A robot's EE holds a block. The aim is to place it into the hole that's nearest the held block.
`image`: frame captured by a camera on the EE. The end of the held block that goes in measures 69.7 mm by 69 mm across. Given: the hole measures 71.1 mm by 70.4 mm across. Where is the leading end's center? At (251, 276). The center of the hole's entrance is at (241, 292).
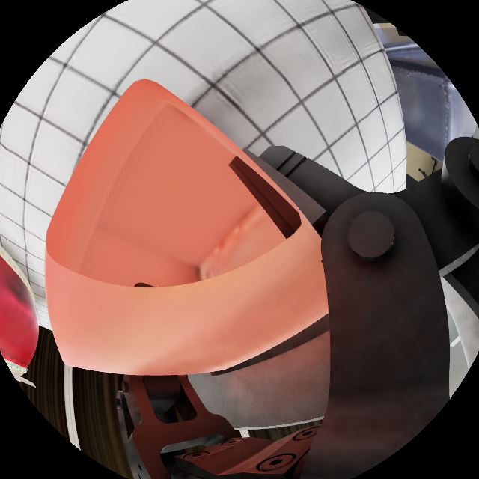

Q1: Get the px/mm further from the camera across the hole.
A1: 1.5
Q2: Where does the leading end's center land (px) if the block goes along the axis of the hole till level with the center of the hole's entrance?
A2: (254, 277)
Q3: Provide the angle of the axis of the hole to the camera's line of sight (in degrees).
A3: 44
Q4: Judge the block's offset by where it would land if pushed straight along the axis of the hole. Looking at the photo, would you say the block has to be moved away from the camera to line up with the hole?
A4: Yes
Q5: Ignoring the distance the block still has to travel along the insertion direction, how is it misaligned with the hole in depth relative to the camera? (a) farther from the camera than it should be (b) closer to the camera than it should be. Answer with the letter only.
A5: b
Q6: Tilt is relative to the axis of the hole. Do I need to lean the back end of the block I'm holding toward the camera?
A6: No.
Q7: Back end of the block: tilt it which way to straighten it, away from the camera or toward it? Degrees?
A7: Away from the camera, 2°
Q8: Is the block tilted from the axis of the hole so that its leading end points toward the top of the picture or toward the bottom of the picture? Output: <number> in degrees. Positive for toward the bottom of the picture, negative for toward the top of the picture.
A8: -1
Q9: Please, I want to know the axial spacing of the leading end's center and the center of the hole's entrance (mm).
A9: 2.1
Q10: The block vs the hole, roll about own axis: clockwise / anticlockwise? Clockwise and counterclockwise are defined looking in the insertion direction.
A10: anticlockwise
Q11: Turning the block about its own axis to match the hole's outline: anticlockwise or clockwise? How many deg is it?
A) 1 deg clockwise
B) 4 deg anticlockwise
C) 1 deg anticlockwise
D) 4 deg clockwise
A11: D
